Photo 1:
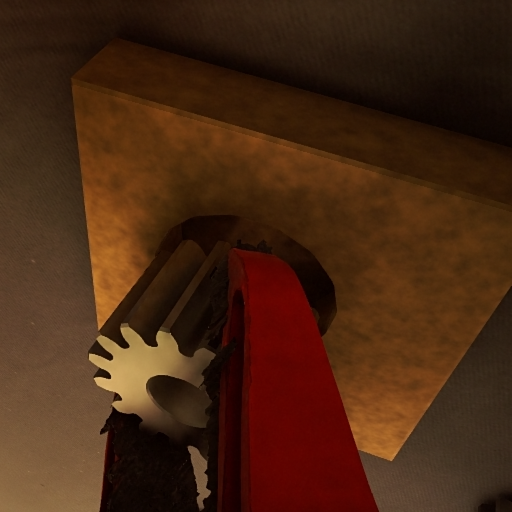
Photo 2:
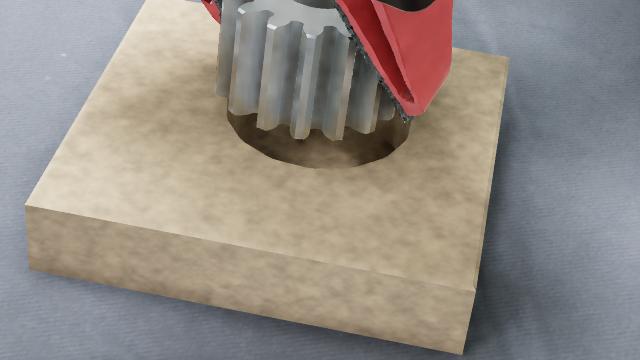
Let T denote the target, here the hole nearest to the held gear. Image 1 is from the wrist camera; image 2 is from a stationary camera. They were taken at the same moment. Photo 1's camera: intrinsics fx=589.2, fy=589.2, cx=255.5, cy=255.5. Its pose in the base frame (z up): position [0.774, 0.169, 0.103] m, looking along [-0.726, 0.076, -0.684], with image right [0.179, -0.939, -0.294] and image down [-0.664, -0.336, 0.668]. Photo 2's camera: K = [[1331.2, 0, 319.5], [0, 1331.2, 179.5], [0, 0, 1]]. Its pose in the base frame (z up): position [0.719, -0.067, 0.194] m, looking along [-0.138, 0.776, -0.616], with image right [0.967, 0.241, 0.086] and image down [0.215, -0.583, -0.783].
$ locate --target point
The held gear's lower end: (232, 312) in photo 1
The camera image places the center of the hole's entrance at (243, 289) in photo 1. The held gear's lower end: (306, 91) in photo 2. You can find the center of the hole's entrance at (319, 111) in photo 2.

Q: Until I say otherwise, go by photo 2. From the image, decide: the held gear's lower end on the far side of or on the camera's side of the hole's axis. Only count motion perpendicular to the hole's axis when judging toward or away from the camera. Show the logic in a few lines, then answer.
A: Photo 2: leading end at (306, 91), hole at (319, 111)
Photo 1: leading end at (232, 312), hole at (243, 289)
Let g be the gap along the axis, d the offset away from photo 2's camera, and s the offset to the right in photo 2
s ≈ -3.3 mm
In photo 2 it looks 4.2 mm out along the axis: 0.82 g + 0.57 d = 4.2
In photo 1 it looks -0.1 mm across the axis (right is positive): -0.96 d - 0.29 s = -0.1
Solving: g = 4.4 mm, d = 1.1 mm
Answer: Far side
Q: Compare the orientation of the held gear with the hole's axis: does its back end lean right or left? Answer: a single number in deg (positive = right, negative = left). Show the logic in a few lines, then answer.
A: Leading end at (306, 91)
20 mm back along its center line: (316, 13)
If it were straight, that would be at (313, 16)
The difference has a component of 2.8 px right
At about 4.57 px/mm, that's 2.8 / 4.57 = 0.6 mm
Its back end leans asin(0.6 / 20) = 2° that way, so its leading end points left
Answer: 2
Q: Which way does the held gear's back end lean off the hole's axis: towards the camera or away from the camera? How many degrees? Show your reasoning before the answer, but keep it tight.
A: If it were straight, the held gear would be seen about 56° from end-on
It's seen about 60° from end-on
Its back end leans 60 - 56 = 4° away from the camera, so its leading end points towards the camera
Answer: Away, 4°
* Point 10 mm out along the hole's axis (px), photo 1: (228, 322)
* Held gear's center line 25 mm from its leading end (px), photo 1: (182, 401)
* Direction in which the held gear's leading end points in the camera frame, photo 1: [0.36, -0.63, 0.69]
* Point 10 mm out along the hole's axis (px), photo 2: (322, 75)
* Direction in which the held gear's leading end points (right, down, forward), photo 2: [-0.12, 0.82, 0.55]
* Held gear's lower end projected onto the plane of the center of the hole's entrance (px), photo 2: (304, 107)
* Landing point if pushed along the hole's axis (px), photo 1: (238, 298)
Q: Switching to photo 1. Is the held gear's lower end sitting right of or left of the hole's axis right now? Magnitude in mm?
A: Left, 0.1 mm
